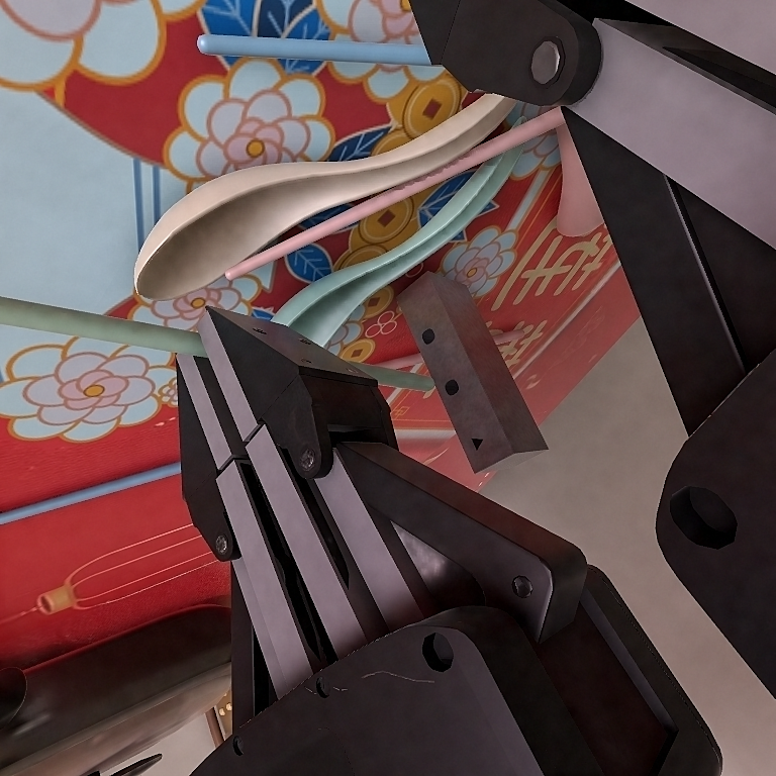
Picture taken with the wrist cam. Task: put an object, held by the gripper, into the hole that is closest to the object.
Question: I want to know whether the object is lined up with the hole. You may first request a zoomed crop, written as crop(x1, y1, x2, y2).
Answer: crop(360, 330, 480, 450)
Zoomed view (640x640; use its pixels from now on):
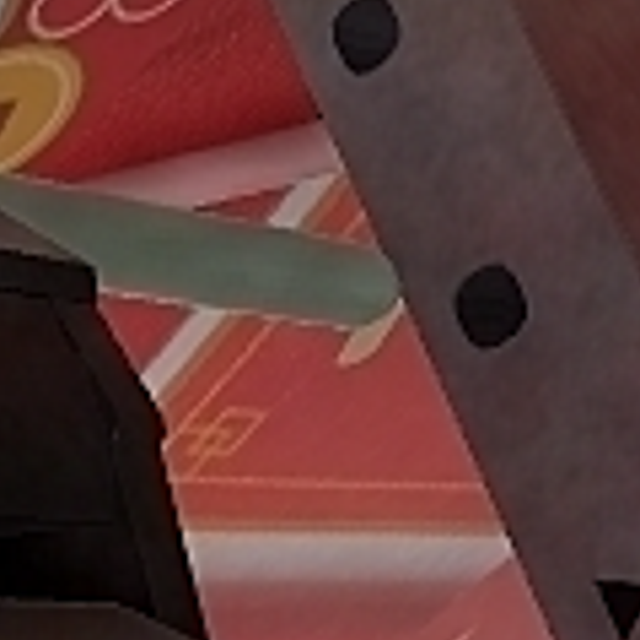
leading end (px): [376, 290]
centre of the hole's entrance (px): [490, 306]
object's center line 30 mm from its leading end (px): [140, 249]
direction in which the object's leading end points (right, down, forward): [0.61, 0.09, 0.79]
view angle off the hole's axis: 32°
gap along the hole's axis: 21 mm
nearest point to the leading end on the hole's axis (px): [346, 295]
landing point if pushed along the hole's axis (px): [519, 302]
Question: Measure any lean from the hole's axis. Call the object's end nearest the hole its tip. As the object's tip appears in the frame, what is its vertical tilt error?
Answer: Tip tilted down
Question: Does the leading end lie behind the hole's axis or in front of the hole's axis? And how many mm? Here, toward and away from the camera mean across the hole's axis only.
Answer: in front, 3 mm
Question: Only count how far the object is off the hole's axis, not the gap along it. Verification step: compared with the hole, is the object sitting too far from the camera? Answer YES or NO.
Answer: NO
